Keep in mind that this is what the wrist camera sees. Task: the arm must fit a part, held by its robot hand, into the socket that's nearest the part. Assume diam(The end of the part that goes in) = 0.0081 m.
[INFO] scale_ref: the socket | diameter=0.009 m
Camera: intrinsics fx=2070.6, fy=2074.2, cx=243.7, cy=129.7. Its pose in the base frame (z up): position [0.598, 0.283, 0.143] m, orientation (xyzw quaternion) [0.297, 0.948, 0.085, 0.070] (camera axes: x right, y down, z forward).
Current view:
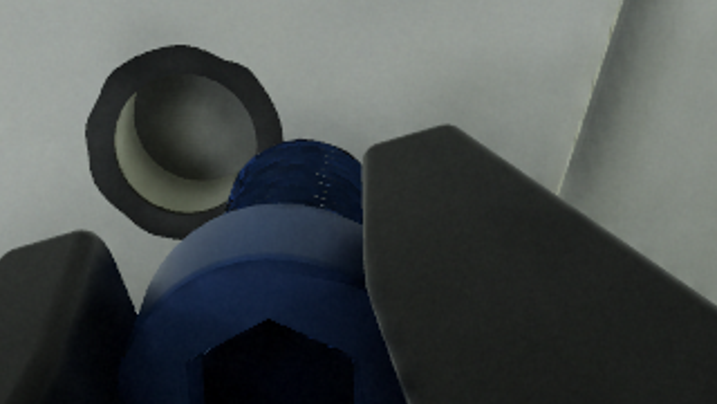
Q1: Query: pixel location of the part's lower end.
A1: (304, 210)
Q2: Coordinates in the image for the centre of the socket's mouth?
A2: (184, 145)
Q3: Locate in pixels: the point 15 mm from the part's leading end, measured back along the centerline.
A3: (289, 302)
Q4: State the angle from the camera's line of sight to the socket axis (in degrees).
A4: 14 degrees
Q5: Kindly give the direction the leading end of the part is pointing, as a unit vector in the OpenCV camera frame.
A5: [0.07, -0.24, 0.97]
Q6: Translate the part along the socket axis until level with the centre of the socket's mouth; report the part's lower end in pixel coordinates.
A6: (322, 130)
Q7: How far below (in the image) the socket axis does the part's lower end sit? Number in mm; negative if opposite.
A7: -1
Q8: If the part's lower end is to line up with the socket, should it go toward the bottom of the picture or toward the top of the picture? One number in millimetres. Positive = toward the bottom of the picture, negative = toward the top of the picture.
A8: 1
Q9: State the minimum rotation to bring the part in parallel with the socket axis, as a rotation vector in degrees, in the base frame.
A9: [2, -1, 0]
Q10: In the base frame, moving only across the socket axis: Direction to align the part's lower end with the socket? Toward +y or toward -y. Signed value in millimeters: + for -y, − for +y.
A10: 4
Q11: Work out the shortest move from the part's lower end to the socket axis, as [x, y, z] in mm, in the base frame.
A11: [7.7, -4.1, 0.0]
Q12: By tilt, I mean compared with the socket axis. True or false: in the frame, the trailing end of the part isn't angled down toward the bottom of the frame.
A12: False
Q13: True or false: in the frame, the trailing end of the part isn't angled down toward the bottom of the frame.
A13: False
